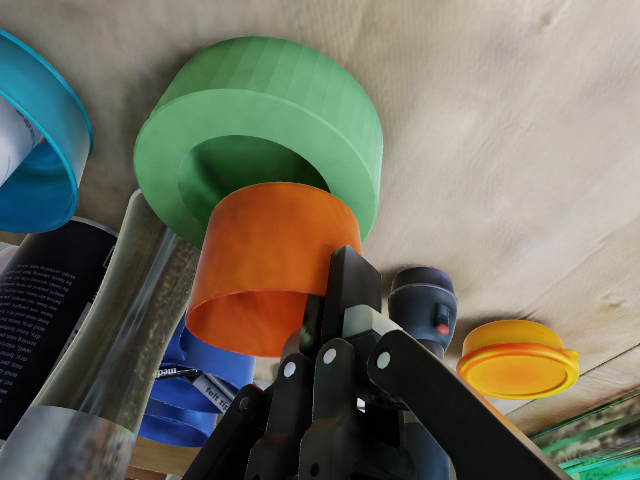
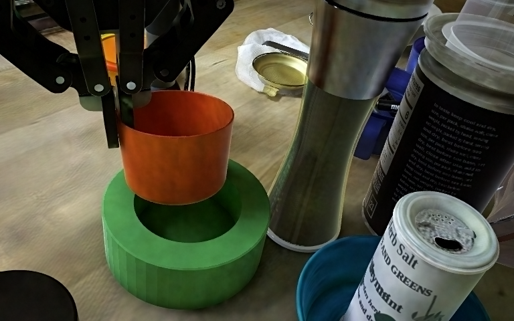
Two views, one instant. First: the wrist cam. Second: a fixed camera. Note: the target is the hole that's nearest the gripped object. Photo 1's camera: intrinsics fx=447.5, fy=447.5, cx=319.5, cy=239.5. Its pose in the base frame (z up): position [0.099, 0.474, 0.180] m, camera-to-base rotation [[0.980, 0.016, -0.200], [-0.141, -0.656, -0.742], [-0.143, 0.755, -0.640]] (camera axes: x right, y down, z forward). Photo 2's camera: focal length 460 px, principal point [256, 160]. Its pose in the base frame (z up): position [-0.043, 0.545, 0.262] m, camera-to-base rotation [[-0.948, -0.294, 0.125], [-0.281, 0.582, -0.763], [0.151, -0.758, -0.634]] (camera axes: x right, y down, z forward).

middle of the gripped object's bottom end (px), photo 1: [284, 223]
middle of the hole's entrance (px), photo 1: [255, 200]
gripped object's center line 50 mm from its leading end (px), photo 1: [278, 328]
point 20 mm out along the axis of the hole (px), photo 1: [243, 233]
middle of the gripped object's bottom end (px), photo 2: [176, 180]
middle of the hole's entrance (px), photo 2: [189, 200]
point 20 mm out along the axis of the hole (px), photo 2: [190, 178]
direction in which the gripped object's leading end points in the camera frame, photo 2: [-0.08, 0.87, 0.49]
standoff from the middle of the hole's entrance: 0.006 m
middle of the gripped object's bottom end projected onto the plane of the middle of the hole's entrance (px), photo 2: [176, 186]
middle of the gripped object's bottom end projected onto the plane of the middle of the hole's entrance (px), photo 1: [287, 214]

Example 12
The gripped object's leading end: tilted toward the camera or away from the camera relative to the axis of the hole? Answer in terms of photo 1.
toward

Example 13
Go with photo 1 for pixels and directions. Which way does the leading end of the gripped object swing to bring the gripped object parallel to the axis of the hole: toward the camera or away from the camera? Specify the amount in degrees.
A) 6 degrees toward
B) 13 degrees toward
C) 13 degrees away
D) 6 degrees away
D

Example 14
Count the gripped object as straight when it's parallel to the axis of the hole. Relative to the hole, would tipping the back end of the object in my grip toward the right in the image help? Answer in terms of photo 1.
No

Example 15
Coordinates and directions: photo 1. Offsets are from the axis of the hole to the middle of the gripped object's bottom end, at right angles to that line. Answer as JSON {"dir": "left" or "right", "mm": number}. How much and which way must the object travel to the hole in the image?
{"dir": "left", "mm": 16}

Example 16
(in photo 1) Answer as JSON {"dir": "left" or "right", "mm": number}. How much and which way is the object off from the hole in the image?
{"dir": "right", "mm": 16}

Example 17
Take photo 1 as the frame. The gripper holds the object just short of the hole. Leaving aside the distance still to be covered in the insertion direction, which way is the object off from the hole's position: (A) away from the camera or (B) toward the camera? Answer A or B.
A

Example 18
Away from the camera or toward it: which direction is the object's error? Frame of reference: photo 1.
Away from the camera.

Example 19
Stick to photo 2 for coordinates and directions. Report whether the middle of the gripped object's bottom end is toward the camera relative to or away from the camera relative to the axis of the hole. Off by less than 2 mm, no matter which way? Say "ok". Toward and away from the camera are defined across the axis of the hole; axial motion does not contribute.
away

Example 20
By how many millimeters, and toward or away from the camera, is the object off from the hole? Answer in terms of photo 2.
13 mm away from the camera.
